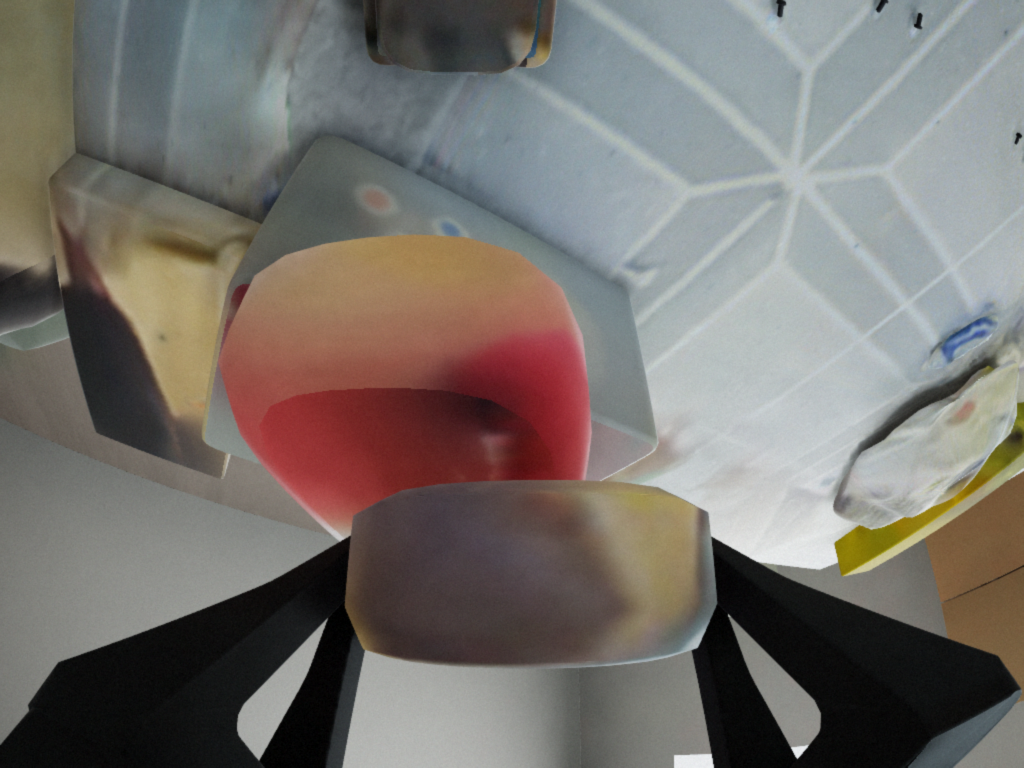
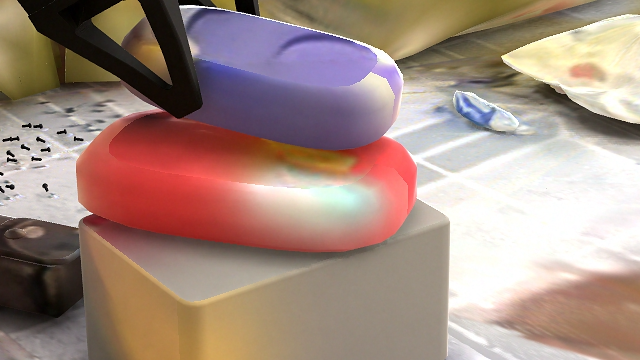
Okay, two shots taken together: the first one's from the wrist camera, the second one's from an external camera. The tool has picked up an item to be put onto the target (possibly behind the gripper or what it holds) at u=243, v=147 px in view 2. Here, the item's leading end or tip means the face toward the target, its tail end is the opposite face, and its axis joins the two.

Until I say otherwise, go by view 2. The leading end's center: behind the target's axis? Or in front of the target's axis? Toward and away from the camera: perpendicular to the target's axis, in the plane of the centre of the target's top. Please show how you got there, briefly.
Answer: View 2: leading end at (256, 102), target at (243, 147)
View 1: leading end at (527, 547), target at (429, 515)
Let g be the gap along the axis, d the offset away from view 2's camera, and s the offset to the right in view 2
s ≈ 6.5 mm
In view 2 it looks 21.0 mm out along the axis: 0.91 g + 0.41 d = 21.0
In view 1 it looks 26.1 mm across the axis (right is positive): 0.83 d + 0.56 s = 26.1
Solving: g = 10.9 mm, d = 27.1 mm
Answer: behind
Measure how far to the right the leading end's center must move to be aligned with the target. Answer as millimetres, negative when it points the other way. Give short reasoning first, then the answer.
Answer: Leading end at (256, 102), target at (243, 147)
Gap along the axis ≈ 10.9 mm
Pushed straight on, it lands at (256, 123)
Its miss has a component of 14.1 px to the right
Scale that way ≈ 2.18 px/mm
Offset = 14.1 / 2.18 = 6.5 mm
Answer: -6.5
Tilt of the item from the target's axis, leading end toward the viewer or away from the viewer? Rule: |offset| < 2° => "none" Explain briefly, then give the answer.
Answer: If it were straight, the item would be seen about 67° from end-on
It's seen about 64° from end-on
Its tail end leans 67 - 64 = 3° toward the viewer, so its leading end points away from the viewer
Answer: away
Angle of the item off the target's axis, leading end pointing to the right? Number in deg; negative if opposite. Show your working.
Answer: Leading end at (256, 102)
20 mm back along its center line: (260, 62)
If it were straight, that would be at (255, 61)
The difference has a component of 5.0 px to the right
At about 2.18 px/mm, that's 5.0 / 2.18 = 2.3 mm
Its tail end leans asin(2.3 / 20) = 7° that way, so its leading end points to the left
Answer: -7
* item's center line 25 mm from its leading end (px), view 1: (527, 642)
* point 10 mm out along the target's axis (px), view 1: (426, 548)
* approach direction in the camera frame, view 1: [0.00, -0.81, 0.59]
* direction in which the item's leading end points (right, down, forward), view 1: [0.01, -0.87, 0.48]
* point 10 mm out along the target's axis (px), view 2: (242, 127)
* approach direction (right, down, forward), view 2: [0.01, 0.91, 0.42]
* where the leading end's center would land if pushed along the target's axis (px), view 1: (527, 510)
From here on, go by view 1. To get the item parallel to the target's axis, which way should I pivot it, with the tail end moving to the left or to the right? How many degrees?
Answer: 0°
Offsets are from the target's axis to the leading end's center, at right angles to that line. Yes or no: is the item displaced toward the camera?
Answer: Yes
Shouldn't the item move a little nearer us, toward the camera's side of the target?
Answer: No
